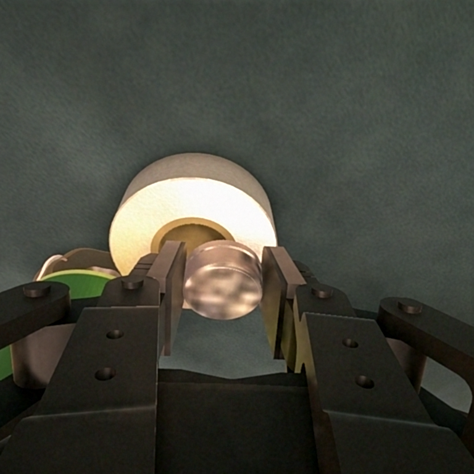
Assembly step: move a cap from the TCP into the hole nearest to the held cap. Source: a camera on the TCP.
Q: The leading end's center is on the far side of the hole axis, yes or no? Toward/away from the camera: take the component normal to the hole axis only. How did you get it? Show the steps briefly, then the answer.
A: Leading end at (223,270), hole at (194,253)
Gap along the axis ≈ 14.0 mm
Pushed straight in, it lands at (223,246)
Its miss has a component of 8.2 px towards the camera
Scale that way ≈ 1.96 px/mm
Offset = 8.2 / 1.96 = 4.2 mm
Answer: No

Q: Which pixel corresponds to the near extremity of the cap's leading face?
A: (225,239)

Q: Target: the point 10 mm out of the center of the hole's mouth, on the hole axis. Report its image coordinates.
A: (192,270)

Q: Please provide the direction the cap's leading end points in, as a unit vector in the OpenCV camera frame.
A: [-0.02, -0.60, 0.80]

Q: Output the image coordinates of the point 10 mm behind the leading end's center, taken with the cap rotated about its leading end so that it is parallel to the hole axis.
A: (223,289)

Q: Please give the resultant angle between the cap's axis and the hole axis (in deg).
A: 1 degree
